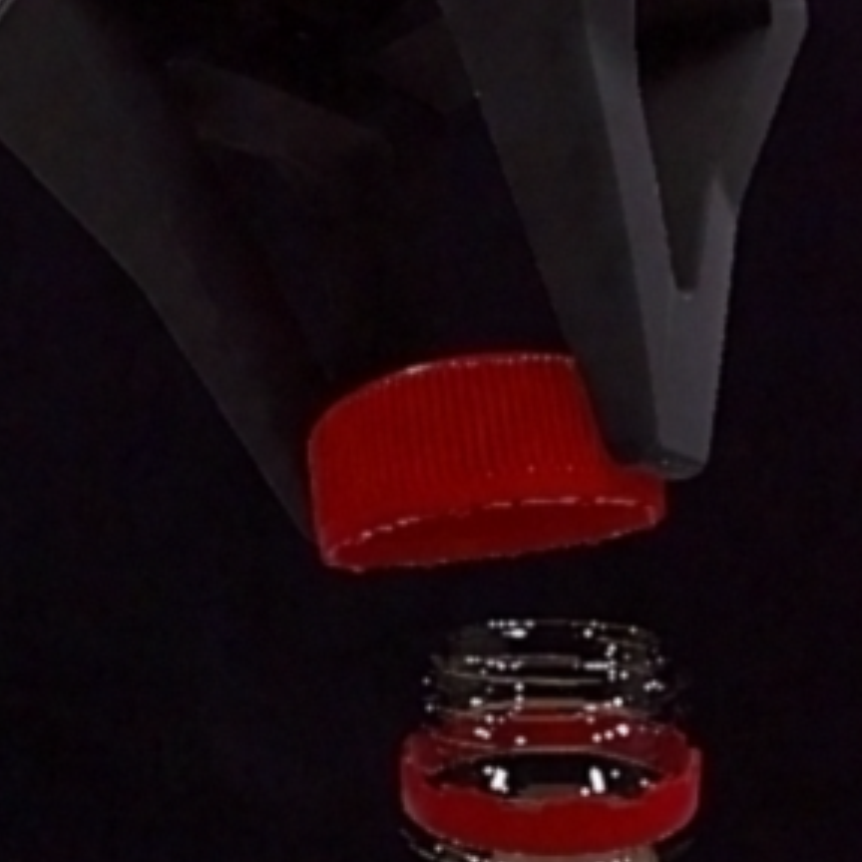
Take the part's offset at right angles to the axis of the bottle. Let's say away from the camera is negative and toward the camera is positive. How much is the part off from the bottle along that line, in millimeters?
+5 mm
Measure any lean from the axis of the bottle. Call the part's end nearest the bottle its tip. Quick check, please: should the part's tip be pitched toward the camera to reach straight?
No
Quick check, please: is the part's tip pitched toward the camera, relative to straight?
Yes
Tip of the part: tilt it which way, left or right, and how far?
7° to the left
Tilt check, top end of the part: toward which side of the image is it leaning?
Left
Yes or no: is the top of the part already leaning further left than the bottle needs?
yes
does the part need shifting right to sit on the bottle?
yes
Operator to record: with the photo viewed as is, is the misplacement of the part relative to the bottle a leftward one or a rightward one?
Leftward
